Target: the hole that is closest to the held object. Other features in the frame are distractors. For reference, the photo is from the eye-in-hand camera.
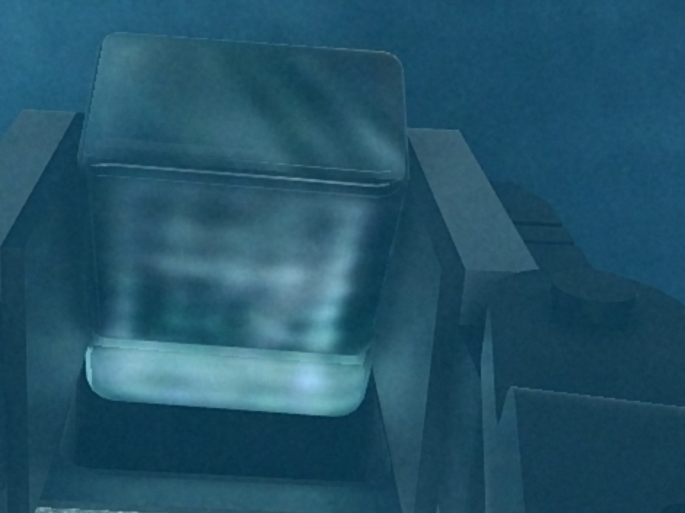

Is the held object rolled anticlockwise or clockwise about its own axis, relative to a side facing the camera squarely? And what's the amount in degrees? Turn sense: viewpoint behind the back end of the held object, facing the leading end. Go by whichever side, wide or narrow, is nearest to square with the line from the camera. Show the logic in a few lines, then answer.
Across its leading end, its midline runs from x=98, y=341 to x=356, y=359
Square to the camera, that would run from x=98, y=339 to x=356, y=361
So it's rolled about 1° anticlockwise
Final answer: Anticlockwise, 1°

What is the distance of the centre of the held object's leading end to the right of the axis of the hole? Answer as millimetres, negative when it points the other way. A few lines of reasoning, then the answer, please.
Leading end at x=227, y=350, hole at x=226, y=418
Gap along the axis ≈ 5.7 mm
Pushed straight in, it lands at x=224, y=398
Its miss has a component of 2.9 px to the left
Scale that way ≈ 9.55 px/mm
Offset = 2.9 / 9.55 = 0.3 mm
Final answer: -0.3

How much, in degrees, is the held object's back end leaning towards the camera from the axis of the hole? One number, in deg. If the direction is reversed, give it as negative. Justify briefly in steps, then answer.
If it were straight, the held object would be seen about 64° from end-on
It's seen about 35° from end-on
Its back end leans 64 - 35 = 29° nearer to the camera, so its leading end points further from the camera
Final answer: 29

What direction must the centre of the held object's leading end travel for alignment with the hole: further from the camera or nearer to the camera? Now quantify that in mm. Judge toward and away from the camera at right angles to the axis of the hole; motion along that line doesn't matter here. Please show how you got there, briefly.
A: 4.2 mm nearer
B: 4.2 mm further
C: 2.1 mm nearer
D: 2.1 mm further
Leading end at x=227, y=350, hole at x=226, y=418
Gap along the axis ≈ 5.7 mm
Pushed straight in, it lands at x=224, y=398
Its miss has a component of 19.9 px further from the camera
Scale that way ≈ 4.7 px/mm
Offset = 19.9 / 4.7 = 4.2 mm
Final answer: A

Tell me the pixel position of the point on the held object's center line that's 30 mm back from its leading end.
x=244, y=150

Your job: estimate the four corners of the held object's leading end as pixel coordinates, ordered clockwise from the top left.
x=107, y=281, x=355, y=298, x=357, y=426, x=88, y=406

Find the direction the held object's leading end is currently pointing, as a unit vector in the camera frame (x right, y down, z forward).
[-0.05, 0.65, 0.76]

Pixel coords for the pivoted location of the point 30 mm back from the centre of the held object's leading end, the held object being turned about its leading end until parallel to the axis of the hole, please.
x=246, y=70
